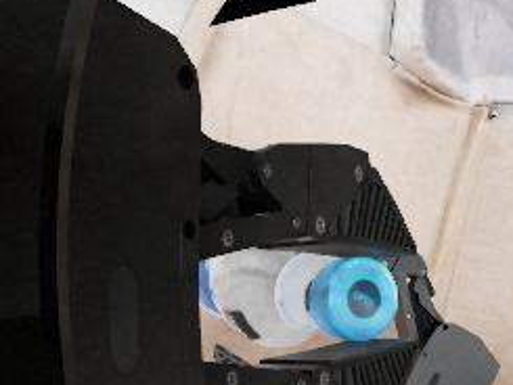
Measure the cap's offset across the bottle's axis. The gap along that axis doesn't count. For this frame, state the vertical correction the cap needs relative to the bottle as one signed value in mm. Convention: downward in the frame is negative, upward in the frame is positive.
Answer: -1.9 mm
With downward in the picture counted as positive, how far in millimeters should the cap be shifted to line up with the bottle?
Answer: +1.9 mm
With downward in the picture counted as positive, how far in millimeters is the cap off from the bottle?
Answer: -1.9 mm
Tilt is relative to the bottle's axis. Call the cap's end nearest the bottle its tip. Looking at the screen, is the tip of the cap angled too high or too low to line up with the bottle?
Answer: Too low
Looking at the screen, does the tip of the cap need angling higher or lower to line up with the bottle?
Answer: Higher
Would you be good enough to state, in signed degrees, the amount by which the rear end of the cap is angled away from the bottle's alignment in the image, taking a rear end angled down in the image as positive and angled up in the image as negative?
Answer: -8°
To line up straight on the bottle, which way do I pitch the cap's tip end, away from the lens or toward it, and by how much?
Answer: Toward the lens, 10°
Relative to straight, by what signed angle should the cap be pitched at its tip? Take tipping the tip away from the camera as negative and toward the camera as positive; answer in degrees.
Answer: +10°
